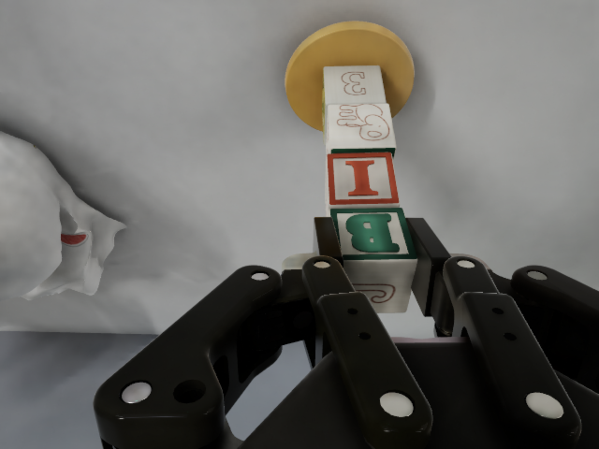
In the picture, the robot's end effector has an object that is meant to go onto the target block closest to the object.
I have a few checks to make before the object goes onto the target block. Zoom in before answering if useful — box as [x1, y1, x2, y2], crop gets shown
[240, 150, 430, 340]
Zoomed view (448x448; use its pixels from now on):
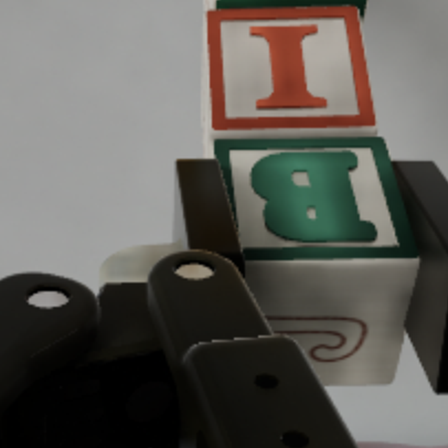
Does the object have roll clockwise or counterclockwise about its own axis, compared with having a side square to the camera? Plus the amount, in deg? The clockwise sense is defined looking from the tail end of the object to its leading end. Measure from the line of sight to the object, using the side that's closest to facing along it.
Clockwise, 12°
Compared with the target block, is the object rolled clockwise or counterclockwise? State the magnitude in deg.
Clockwise, 1°
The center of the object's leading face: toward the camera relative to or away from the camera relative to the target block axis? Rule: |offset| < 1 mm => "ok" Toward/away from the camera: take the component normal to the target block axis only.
Toward
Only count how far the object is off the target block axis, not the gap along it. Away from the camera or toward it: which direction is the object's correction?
Away from the camera.
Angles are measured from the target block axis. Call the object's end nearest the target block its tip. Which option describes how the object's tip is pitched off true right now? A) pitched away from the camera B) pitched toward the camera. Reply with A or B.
A
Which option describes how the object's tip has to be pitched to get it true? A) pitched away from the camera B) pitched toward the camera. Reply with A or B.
B
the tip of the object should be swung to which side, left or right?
right
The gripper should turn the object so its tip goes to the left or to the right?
So the tip goes to the right.
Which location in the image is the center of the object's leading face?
[290, 201]
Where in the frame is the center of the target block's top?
[287, 179]
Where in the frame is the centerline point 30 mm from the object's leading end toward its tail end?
[313, 328]
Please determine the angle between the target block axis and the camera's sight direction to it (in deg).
56°
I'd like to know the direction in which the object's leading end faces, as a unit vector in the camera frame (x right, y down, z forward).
[-0.01, -0.65, 0.76]
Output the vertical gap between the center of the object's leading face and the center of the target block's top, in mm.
8.2 mm
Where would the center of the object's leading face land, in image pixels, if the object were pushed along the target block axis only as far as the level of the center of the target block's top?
[286, 163]
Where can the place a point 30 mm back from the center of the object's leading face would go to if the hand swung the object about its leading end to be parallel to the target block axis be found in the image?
[305, 355]
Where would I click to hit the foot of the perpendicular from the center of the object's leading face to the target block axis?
[291, 215]
